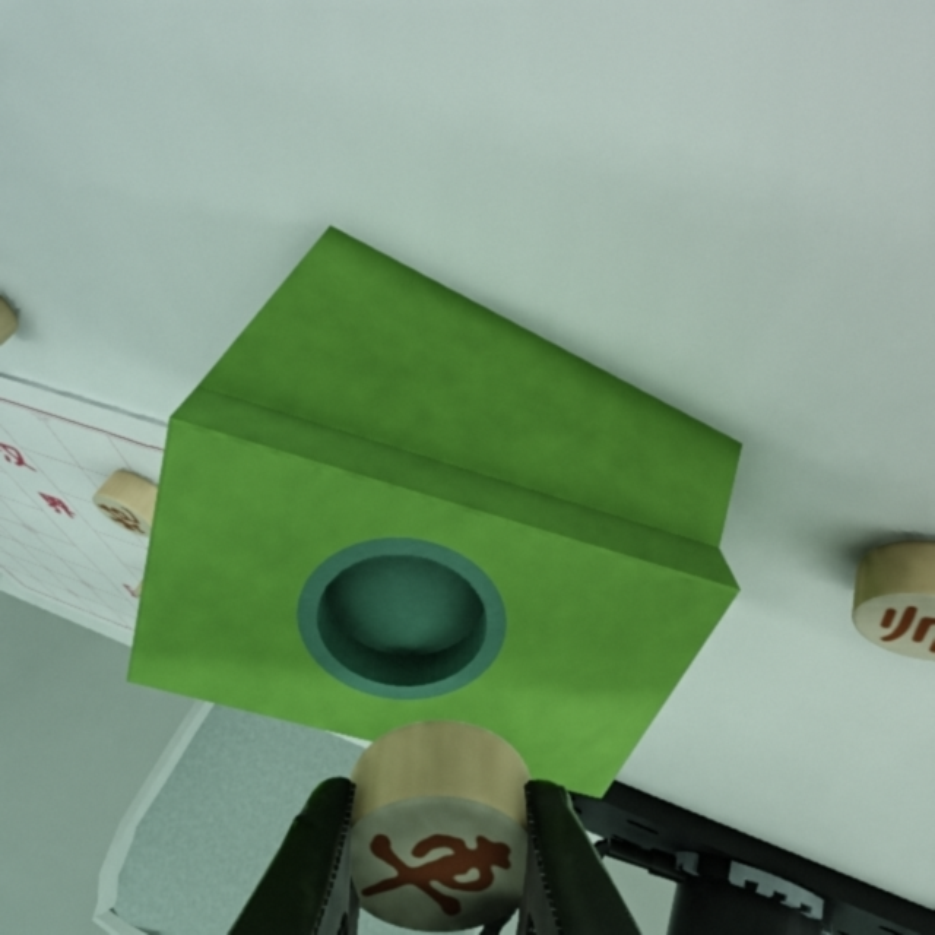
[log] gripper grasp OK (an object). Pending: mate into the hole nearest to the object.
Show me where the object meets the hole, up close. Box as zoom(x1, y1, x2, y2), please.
zoom(130, 355, 710, 935)
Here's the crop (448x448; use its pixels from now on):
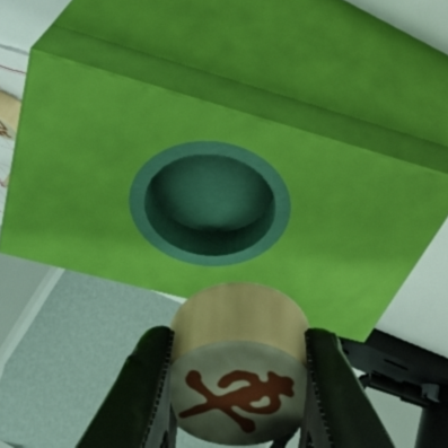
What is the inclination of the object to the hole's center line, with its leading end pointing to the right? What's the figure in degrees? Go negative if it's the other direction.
-0.5
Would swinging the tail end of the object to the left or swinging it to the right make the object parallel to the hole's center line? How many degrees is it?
Left, 0.5°
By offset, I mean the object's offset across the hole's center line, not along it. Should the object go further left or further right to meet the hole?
left
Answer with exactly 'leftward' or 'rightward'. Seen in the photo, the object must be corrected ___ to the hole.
leftward
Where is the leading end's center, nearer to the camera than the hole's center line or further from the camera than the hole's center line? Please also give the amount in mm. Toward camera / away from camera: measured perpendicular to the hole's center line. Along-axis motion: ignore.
Further, 6.7 mm
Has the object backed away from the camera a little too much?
Yes
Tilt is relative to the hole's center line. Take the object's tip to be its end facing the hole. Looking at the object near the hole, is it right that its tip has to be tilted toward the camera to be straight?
Yes
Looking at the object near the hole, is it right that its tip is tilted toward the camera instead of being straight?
No
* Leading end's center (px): [240, 332]
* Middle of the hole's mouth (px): [210, 207]
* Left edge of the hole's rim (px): [143, 202]
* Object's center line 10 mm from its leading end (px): [238, 383]
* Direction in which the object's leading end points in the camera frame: [0.00, -0.42, 0.91]
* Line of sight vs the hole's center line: 41.3°
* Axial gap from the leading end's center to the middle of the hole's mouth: 24.1 mm
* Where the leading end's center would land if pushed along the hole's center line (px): [245, 235]
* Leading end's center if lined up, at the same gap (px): [197, 302]
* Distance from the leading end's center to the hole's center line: 10.4 mm
